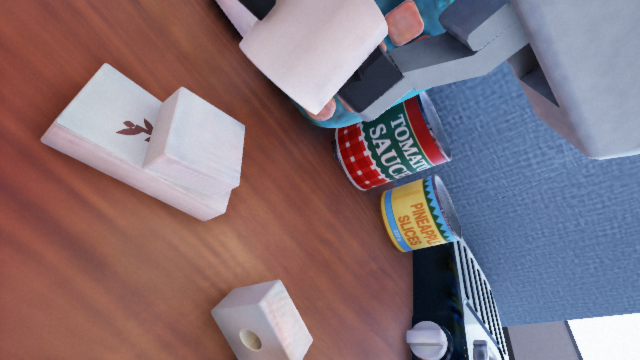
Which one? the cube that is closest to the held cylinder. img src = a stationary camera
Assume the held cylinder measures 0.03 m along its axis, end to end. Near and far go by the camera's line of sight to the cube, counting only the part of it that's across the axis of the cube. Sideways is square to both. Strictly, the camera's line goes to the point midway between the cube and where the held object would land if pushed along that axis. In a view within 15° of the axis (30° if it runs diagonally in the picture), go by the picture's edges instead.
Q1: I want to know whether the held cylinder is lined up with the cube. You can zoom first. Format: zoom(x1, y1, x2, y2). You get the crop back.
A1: zoom(90, 0, 400, 310)
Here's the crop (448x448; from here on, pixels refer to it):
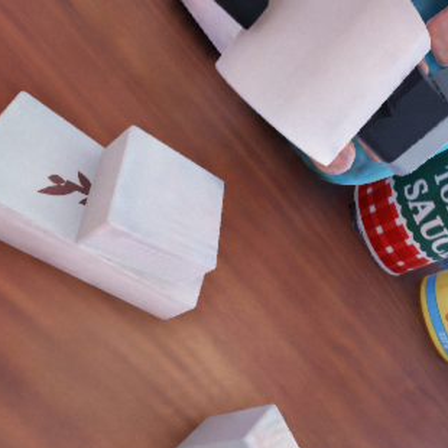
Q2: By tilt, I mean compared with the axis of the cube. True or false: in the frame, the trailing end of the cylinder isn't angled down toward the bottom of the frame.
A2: True
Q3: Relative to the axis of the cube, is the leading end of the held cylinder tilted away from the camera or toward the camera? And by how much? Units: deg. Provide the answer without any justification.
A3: Toward, 23°
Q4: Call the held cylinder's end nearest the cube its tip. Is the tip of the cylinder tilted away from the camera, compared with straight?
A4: No
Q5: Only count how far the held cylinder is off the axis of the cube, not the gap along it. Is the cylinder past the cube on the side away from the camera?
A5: No
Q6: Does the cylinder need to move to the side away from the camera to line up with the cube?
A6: Yes
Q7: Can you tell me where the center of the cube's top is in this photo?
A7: (175, 198)
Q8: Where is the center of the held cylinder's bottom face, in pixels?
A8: (274, 117)
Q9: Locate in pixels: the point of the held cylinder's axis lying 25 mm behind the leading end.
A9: (358, 14)
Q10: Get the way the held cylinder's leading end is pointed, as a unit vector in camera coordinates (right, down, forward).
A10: [-0.67, 0.70, 0.24]
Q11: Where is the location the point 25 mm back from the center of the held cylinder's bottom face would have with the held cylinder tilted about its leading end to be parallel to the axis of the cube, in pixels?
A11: (378, 45)
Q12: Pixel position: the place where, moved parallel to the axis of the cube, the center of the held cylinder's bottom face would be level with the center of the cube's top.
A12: (163, 193)
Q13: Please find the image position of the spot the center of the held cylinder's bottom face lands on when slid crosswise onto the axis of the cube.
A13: (286, 125)
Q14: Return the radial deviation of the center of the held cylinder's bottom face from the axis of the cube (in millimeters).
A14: 3.5 mm
